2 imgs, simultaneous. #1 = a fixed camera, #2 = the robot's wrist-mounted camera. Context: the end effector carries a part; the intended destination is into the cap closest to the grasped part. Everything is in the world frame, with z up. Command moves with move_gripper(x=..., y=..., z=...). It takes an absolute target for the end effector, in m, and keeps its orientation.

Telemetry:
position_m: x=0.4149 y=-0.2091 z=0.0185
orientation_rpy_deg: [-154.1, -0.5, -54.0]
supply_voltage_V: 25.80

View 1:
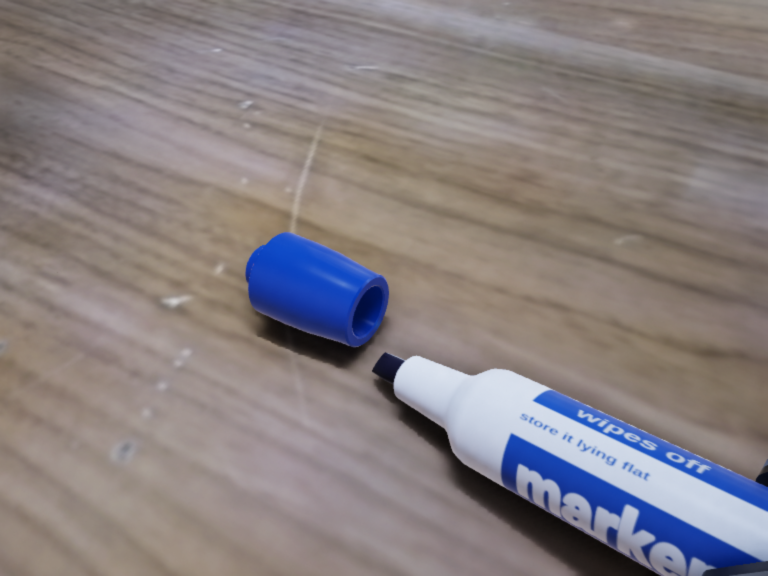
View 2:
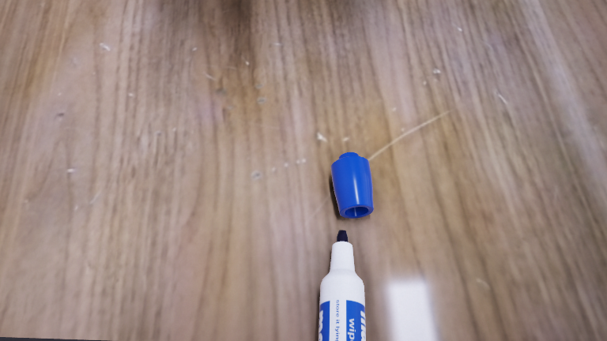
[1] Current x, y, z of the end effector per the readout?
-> x=0.4149 y=-0.2091 z=0.0185
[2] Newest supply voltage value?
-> 25.80 V
